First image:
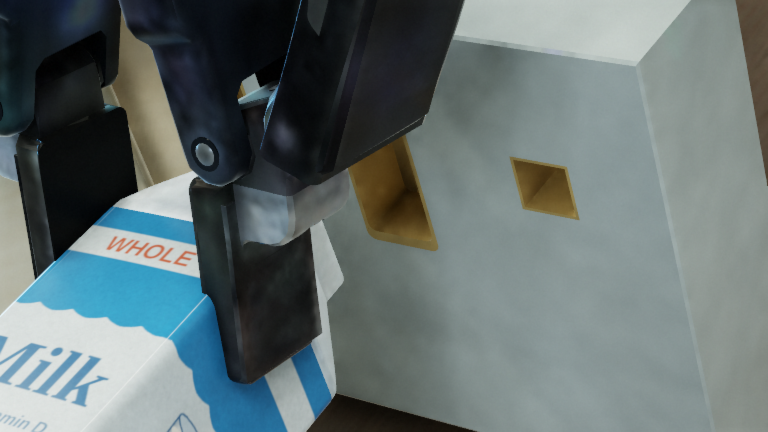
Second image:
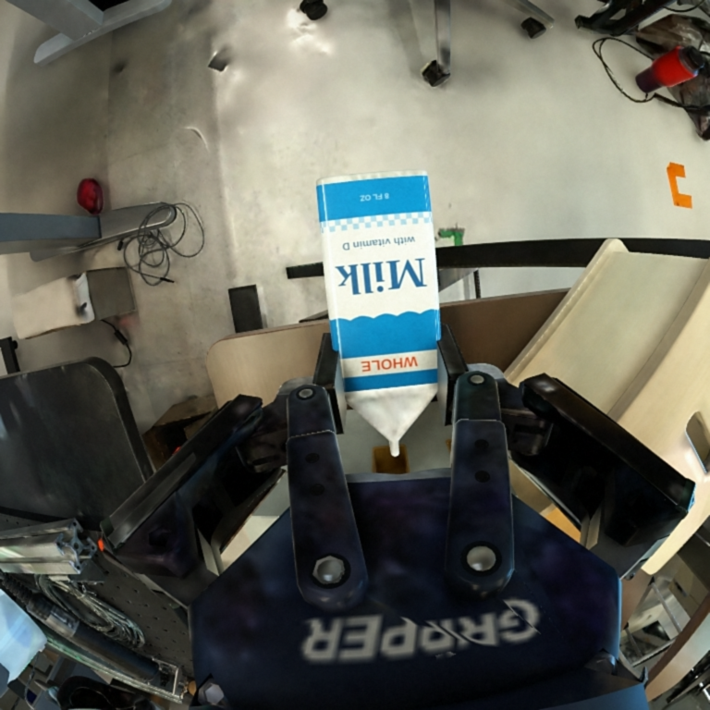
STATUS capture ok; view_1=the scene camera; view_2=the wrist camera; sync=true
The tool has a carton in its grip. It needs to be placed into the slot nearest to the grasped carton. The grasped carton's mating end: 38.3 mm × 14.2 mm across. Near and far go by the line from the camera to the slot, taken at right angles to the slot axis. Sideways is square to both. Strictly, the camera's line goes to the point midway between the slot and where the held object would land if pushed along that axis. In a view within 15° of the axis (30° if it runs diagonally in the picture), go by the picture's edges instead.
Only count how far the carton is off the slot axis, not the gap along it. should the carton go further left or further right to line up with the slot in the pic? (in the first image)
further right
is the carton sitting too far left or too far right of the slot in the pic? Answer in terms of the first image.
too far left
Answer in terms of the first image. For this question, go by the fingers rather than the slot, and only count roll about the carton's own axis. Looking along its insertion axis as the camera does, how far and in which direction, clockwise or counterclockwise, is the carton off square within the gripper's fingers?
It's 2° counterclockwise off square in the fingers.
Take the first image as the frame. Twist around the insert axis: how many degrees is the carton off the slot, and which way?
2°, counterclockwise
